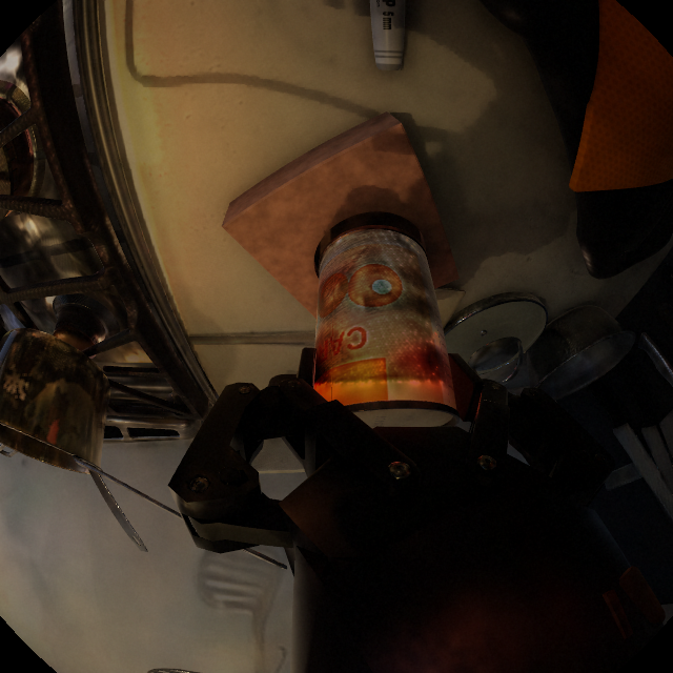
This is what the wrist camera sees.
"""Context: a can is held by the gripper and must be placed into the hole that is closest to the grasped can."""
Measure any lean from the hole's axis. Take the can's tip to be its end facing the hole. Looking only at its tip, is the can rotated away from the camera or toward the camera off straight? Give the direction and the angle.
Toward the camera, 3°
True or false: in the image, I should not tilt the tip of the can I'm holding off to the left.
False
